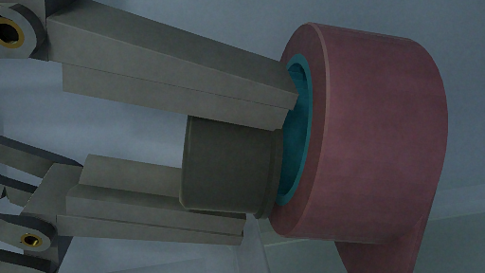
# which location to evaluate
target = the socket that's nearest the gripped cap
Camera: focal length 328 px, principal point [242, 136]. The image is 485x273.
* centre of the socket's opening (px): [285, 129]
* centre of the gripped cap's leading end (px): [266, 159]
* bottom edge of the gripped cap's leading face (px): [260, 218]
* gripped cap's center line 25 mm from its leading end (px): [188, 151]
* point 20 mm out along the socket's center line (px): [223, 122]
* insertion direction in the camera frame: [0.98, 0.11, 0.14]
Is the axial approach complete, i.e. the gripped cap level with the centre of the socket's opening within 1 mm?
no
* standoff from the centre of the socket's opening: 4.7 mm
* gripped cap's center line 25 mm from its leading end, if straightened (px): [188, 150]
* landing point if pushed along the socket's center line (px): [281, 160]
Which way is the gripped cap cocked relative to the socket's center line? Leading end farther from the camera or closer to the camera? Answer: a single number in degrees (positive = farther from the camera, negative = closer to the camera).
0
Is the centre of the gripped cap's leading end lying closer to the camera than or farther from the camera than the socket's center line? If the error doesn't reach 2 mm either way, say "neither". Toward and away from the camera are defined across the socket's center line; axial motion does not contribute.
neither
